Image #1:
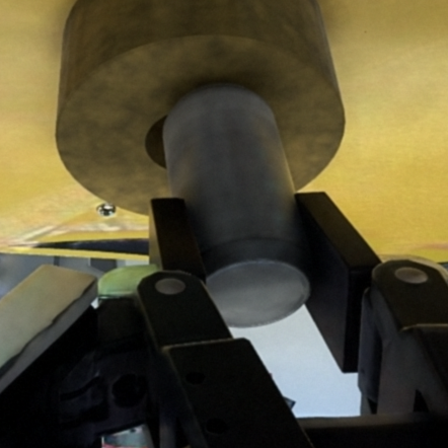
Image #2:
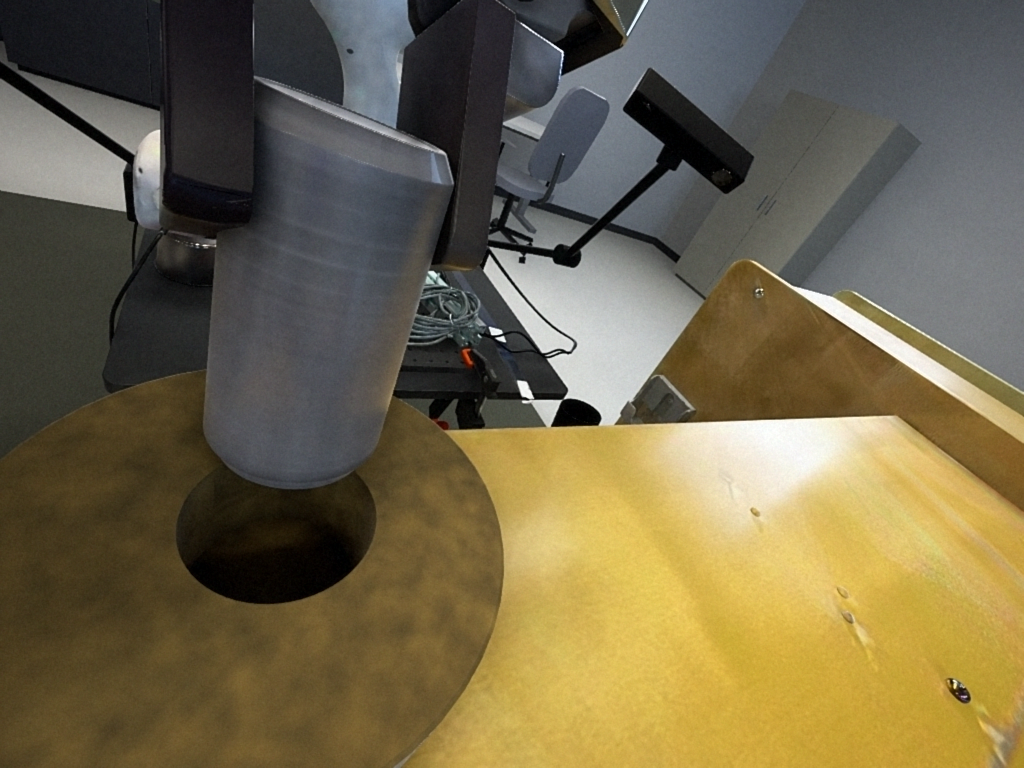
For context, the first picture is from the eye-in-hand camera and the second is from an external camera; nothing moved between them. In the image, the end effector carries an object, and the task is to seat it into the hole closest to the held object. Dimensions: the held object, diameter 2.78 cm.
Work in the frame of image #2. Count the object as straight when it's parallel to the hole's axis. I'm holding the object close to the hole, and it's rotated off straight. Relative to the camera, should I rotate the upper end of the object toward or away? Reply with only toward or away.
toward
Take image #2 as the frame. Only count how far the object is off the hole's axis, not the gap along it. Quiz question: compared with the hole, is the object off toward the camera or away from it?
Away from it
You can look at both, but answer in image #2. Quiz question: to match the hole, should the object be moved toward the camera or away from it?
Toward it
